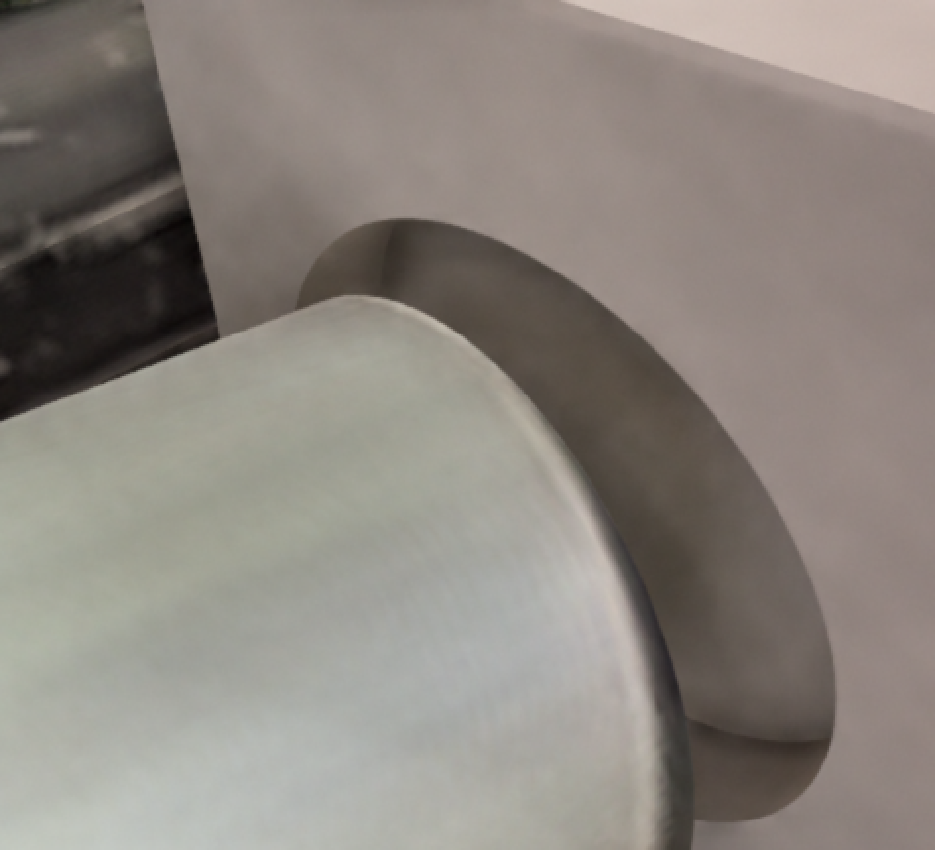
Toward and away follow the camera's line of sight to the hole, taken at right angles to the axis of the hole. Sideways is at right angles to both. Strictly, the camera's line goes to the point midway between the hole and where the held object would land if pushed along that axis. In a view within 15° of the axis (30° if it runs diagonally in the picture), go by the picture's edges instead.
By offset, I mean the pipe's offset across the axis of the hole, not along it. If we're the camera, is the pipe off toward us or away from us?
away from us

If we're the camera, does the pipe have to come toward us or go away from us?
toward us

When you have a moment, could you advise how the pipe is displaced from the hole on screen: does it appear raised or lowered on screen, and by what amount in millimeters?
Lowered, 2 mm

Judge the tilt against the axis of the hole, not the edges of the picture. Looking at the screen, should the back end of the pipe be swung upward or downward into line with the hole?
downward

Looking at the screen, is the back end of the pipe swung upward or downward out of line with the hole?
upward
